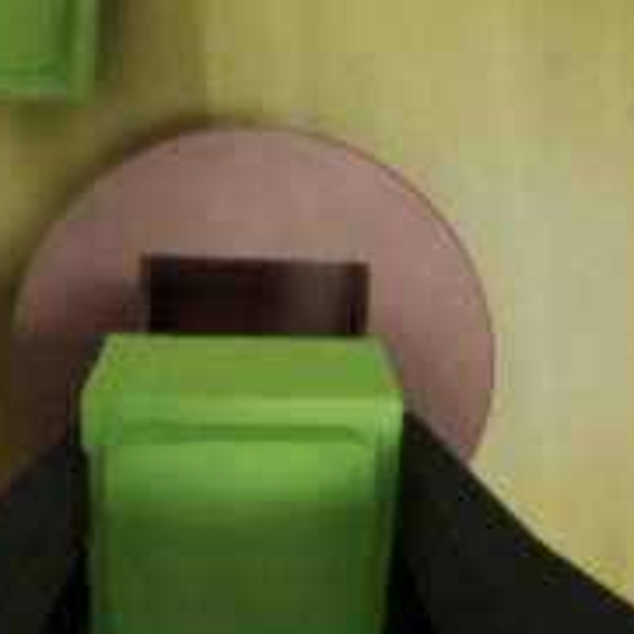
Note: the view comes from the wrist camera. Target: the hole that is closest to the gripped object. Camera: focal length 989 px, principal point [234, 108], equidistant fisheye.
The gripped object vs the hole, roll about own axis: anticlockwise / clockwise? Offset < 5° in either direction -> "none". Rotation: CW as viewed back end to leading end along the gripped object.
none
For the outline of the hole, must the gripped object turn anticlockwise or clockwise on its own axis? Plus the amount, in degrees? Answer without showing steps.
Clockwise, 1°
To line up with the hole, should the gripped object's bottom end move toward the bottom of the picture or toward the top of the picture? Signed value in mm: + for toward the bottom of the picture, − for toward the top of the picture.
-5.7
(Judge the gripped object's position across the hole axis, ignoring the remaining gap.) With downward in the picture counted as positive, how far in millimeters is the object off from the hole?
+5.7 mm
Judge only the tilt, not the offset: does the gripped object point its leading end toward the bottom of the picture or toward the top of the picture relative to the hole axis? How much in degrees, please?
Up, 10°
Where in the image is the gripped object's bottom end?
[242, 460]
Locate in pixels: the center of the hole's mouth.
[250, 372]
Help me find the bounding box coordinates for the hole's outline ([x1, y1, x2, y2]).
[133, 254, 370, 485]
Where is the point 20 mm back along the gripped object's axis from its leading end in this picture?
[239, 543]
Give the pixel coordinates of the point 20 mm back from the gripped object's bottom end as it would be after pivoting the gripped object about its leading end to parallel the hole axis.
[236, 512]
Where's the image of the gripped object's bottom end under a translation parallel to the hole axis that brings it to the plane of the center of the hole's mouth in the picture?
[247, 410]
